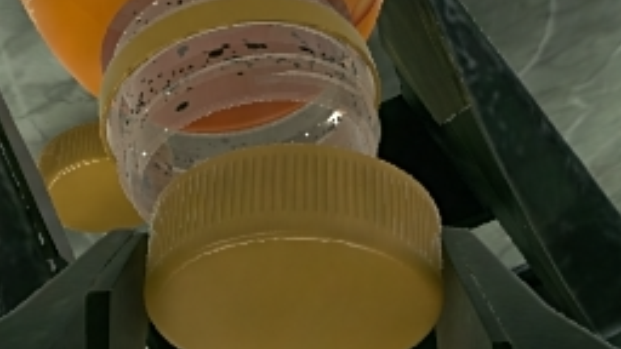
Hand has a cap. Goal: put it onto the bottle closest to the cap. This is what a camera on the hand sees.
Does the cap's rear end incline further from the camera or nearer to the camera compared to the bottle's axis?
Nearer

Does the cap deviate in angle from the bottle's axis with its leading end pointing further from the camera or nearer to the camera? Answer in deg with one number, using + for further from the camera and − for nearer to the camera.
2

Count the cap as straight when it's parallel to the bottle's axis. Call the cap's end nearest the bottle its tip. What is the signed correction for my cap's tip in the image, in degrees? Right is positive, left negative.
-12°

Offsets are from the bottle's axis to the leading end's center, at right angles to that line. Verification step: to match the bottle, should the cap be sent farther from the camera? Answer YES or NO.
NO

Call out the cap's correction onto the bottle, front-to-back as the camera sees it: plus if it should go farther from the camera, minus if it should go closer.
-7.6 mm
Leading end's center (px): [296, 232]
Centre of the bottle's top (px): [256, 176]
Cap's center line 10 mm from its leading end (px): [295, 295]
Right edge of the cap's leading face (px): [440, 224]
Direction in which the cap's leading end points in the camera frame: [-0.02, -0.76, 0.65]
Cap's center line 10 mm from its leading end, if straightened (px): [310, 294]
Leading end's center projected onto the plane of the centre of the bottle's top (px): [288, 201]
